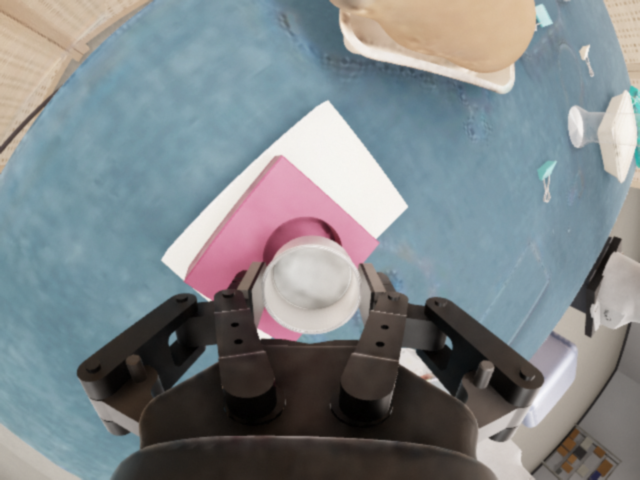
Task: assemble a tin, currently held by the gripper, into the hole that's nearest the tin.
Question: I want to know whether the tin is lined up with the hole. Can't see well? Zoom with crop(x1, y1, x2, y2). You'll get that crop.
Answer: crop(240, 150, 400, 310)
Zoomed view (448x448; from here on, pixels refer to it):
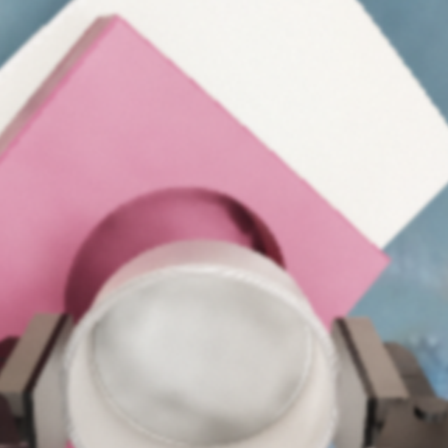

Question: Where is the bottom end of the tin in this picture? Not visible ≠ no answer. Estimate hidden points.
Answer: (201, 349)

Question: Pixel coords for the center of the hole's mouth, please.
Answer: (179, 300)

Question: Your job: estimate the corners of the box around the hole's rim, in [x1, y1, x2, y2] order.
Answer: [64, 187, 287, 405]

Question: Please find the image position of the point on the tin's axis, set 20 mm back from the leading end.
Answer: (200, 397)

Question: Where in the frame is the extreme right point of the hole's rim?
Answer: (287, 289)

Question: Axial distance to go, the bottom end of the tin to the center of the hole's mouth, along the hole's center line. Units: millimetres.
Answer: 15.0 mm

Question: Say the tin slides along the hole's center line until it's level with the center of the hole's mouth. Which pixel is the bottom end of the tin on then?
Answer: (182, 323)

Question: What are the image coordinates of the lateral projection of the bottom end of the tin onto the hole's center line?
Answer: (197, 324)

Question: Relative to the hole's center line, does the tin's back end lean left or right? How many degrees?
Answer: left, 16 deg

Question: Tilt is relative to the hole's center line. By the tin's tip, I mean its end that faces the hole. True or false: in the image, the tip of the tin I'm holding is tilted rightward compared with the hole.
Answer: True

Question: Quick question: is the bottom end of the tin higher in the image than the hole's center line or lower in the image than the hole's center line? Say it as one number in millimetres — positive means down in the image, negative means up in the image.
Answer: +5.4

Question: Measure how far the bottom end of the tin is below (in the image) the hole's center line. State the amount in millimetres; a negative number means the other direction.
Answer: +5.4

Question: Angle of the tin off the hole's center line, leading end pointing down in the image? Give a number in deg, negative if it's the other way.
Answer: -3
